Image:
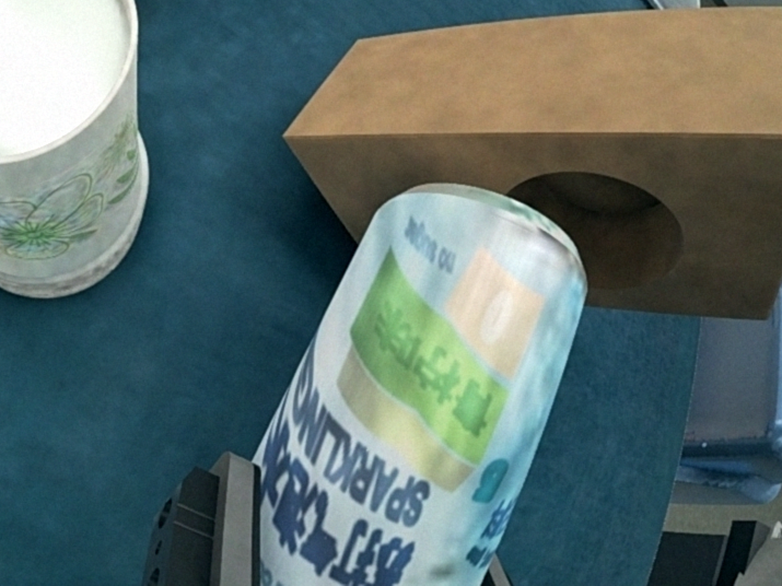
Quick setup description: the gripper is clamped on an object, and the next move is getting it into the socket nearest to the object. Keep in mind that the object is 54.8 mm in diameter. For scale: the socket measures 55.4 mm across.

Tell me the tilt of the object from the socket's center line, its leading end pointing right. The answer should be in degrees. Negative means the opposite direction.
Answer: 1

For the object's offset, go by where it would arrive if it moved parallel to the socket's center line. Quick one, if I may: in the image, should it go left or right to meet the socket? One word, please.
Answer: right

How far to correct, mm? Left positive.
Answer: -26.2 mm

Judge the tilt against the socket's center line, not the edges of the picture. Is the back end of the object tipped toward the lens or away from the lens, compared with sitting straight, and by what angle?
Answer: Away from the lens, 7°

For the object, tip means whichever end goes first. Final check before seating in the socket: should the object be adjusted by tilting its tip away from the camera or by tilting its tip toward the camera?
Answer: It should be adjusted by tilting its tip 7° away from the camera.

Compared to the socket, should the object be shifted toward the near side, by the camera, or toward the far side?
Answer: Toward the far side, 13.9 mm.

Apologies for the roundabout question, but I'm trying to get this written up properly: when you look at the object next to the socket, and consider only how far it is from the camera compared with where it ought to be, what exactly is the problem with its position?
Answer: It's too close to the camera

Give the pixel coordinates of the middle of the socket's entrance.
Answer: (588, 238)

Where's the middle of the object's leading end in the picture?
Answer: (486, 239)

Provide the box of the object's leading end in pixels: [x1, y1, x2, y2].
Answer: [396, 180, 581, 284]

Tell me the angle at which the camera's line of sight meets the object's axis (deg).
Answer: 65

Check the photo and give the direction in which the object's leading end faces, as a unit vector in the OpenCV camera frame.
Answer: [0.39, -0.79, 0.48]

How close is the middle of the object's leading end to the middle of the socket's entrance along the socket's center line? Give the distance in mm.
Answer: 18.7 mm

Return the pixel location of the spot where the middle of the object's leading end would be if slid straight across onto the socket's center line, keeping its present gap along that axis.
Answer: (575, 294)

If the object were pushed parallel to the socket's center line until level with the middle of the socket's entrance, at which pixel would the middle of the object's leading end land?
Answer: (507, 183)
